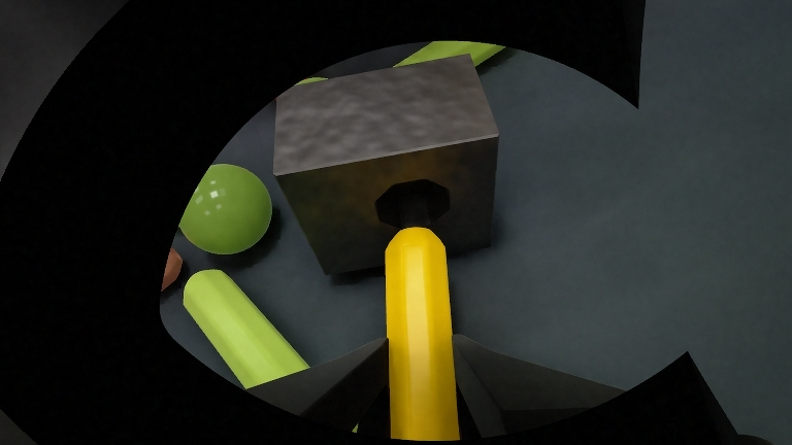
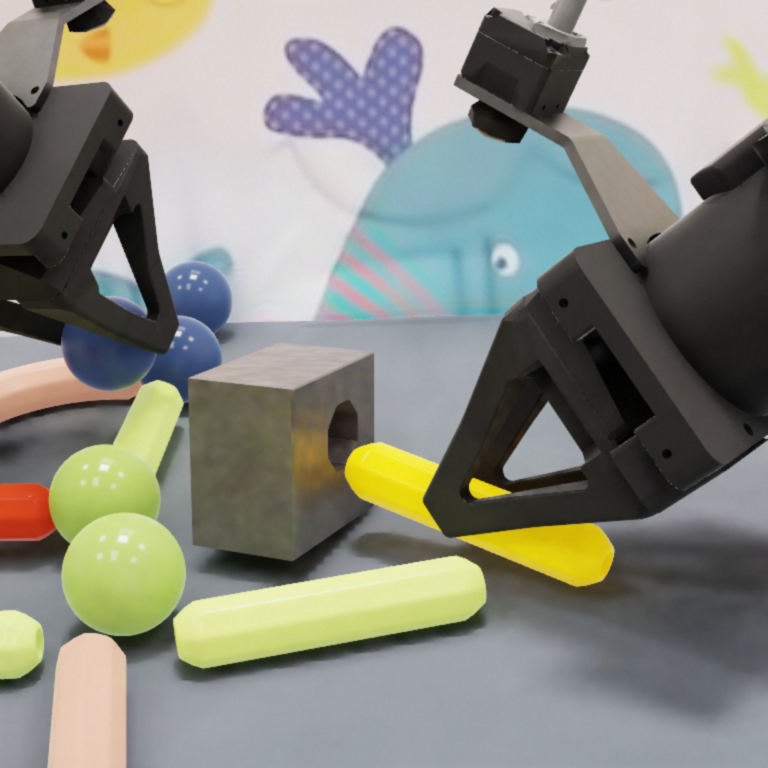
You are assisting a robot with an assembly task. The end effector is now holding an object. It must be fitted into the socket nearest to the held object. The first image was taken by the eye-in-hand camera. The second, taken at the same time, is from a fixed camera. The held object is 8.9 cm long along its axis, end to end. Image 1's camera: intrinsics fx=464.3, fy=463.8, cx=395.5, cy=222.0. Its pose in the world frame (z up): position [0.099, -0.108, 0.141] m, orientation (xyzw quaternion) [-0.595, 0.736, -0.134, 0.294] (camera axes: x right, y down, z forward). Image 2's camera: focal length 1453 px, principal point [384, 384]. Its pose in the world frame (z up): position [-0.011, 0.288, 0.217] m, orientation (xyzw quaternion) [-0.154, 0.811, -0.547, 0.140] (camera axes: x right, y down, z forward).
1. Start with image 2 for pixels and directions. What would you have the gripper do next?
Tilt the object's tail end 13° toward the top of the picture and 3° further from the camera, pivoting on its leading end. Move the object 8.4 mm toward the top of the picture and 1.7 mm nearer to the camera. Then slide it straight in.
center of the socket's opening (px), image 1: [413, 205]
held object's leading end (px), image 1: [414, 233]
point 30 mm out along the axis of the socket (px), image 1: [429, 296]
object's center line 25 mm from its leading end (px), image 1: [418, 315]
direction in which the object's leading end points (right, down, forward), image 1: [-0.03, -0.91, 0.42]
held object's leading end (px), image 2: [353, 463]
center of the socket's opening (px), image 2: [343, 435]
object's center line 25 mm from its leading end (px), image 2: [420, 490]
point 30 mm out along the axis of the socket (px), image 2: [430, 446]
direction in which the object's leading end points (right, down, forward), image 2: [-0.84, -0.31, 0.44]
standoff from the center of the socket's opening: 4.2 mm
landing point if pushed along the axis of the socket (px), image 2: [341, 462]
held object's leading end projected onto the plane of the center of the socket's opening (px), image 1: [412, 222]

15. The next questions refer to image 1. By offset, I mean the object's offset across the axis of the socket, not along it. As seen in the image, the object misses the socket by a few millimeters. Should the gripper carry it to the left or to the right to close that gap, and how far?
To the right, 1.0 mm

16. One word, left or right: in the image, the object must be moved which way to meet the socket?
right
